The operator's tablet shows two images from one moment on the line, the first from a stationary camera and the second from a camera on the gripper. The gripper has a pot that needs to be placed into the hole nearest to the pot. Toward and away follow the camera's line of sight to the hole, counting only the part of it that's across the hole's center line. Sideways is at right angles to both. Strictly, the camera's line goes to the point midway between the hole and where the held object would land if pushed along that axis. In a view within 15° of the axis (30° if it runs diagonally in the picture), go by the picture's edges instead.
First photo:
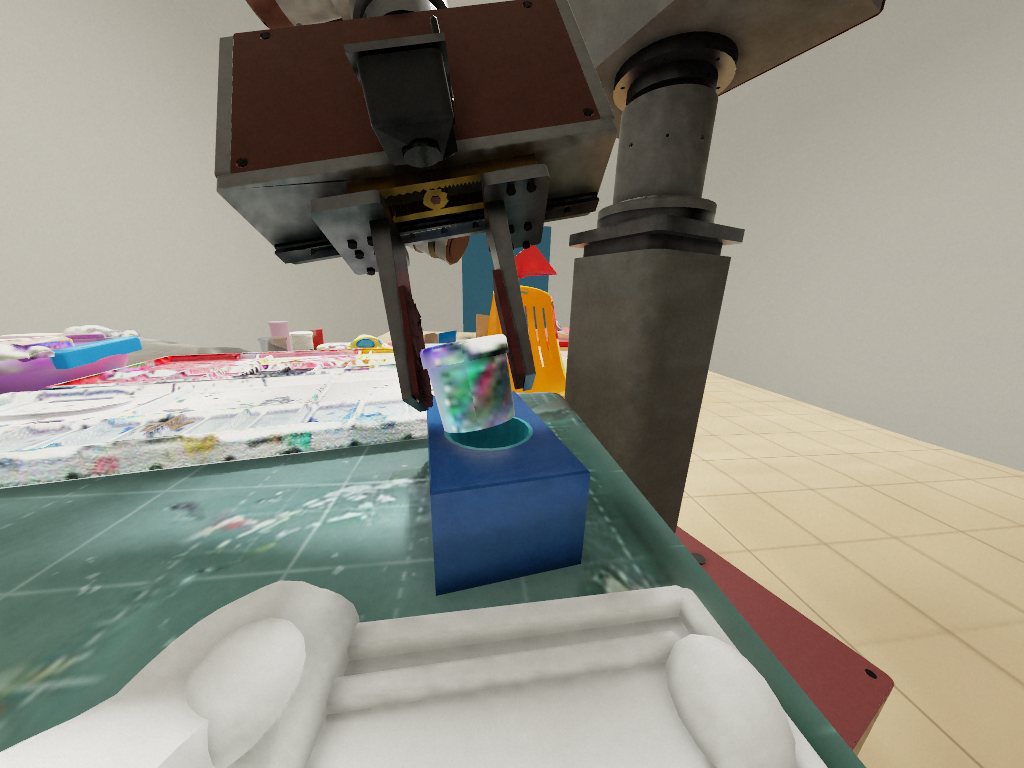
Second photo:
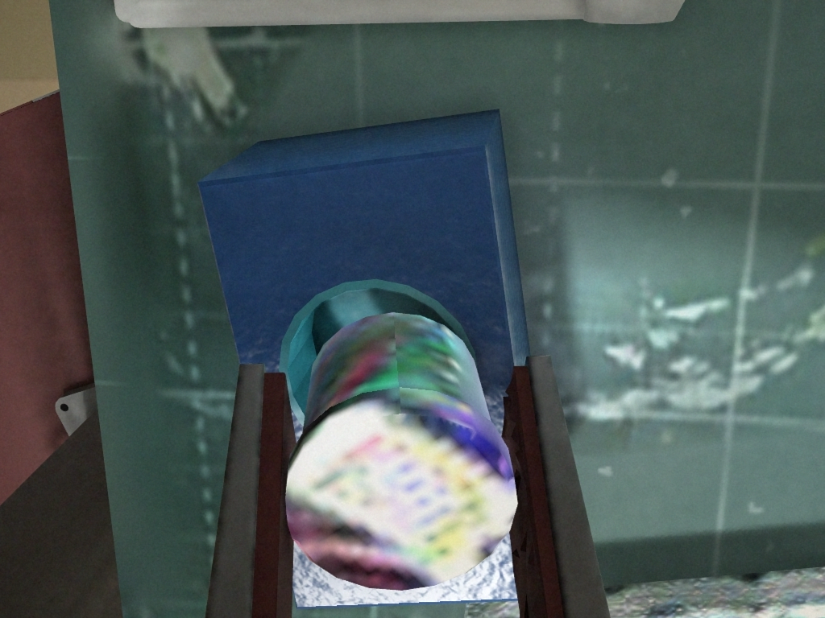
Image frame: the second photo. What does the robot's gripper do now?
Tilt the pot's back end 14.2 degrees left and 5.7 degrees toward the camera, pivoting on its leading end. Move the pot 3.1 mm left and 1.5 mm away from the camera. Then guide it straight in.
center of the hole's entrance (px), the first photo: (488, 429)
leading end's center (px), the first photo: (479, 421)
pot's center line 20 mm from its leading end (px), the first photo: (469, 370)
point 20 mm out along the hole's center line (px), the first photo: (489, 380)
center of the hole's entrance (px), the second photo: (377, 375)
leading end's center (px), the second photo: (393, 384)
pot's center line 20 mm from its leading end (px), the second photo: (398, 461)
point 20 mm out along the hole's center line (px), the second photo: (353, 429)
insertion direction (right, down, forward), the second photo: [0.15, -0.35, 0.92]
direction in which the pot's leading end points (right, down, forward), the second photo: [-0.05, -0.51, 0.86]
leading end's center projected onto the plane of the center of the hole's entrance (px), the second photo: (397, 374)
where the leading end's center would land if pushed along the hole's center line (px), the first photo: (480, 429)
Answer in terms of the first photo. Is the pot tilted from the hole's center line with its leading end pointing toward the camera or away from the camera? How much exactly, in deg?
10.1 degrees toward
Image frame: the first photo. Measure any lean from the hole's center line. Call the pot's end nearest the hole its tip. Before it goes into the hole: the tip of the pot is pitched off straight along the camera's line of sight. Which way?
Toward the lens
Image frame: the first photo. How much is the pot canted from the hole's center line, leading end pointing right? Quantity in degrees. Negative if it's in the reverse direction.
11.6
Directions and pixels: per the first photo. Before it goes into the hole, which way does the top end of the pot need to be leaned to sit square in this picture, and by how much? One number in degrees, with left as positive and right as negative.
-11.6°
